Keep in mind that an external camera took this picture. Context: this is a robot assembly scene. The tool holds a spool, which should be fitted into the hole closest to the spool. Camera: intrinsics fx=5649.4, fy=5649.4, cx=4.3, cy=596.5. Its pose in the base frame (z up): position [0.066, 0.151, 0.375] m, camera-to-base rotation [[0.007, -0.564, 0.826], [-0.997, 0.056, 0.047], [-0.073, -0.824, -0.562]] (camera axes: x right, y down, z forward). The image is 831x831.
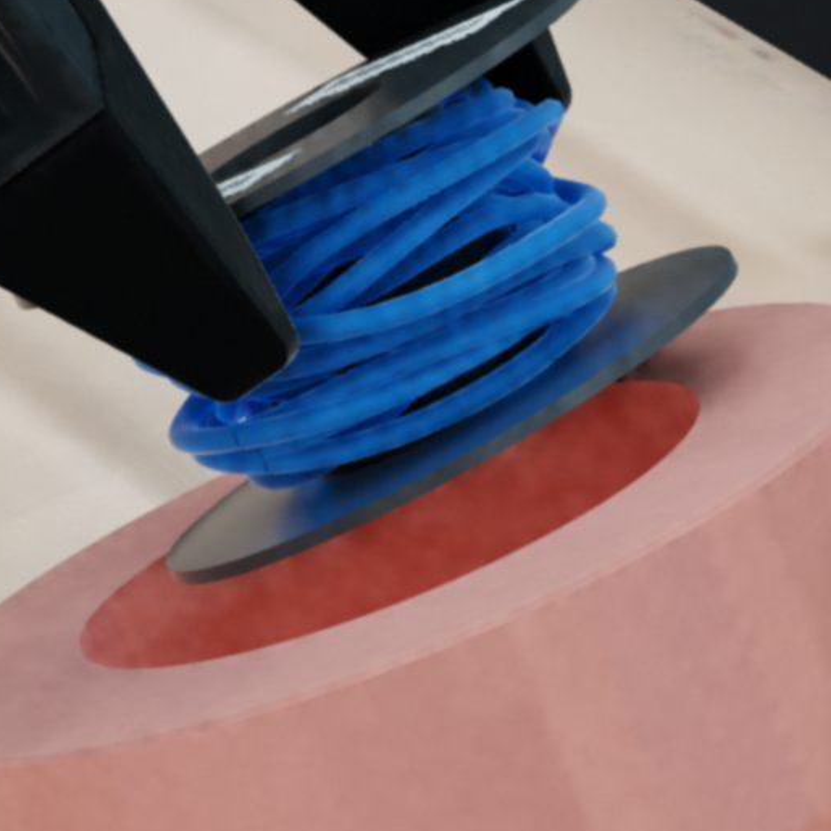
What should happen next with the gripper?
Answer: Tilt the spool's back end 7.2° right and 3.8° toward the camera, pivoting on its leading end. Move the spool 10.9 mm left and 11.7 mm toward the camera. Then push it straight in.

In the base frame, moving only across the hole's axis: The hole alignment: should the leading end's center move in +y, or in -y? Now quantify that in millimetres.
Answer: +y, 9.8 mm

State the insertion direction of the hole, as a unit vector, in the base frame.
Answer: [-0.33, -0.32, -0.89]

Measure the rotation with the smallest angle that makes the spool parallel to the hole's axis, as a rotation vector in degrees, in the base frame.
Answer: [7, -3, -2]

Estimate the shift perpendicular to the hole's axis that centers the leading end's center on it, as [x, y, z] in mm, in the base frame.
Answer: [-12.6, 9.8, 1.1]

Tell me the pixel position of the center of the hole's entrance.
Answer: [386, 521]

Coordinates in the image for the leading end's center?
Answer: [453, 420]

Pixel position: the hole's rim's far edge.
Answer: [362, 453]

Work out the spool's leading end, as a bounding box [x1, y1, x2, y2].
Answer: [174, 259, 737, 584]

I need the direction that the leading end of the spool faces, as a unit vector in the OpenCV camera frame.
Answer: [0.49, 0.86, 0.14]

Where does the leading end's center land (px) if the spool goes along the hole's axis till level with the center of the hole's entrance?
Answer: [469, 461]

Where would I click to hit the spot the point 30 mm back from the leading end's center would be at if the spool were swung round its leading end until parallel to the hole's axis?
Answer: [352, 171]
